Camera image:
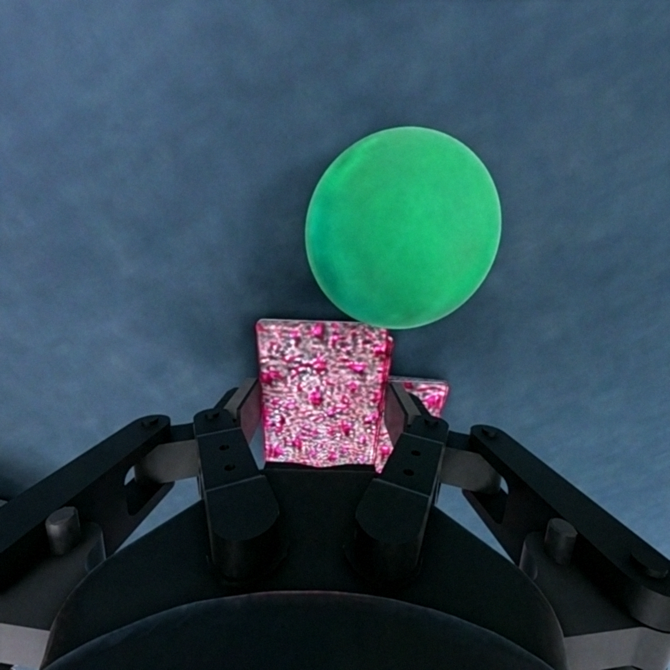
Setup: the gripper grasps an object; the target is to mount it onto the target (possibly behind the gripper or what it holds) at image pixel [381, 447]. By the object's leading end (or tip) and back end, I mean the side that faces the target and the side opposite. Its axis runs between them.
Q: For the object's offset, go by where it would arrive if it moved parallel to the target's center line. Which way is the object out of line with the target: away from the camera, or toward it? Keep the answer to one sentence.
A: It is out of line toward the camera.
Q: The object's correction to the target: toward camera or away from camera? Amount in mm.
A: Away from camera, 32.8 mm.
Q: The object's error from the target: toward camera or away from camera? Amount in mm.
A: Toward camera, 32.8 mm.
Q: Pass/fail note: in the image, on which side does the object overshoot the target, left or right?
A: Left
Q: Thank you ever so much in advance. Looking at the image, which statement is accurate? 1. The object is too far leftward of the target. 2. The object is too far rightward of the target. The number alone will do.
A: 1
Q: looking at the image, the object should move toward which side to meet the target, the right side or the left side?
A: the right side
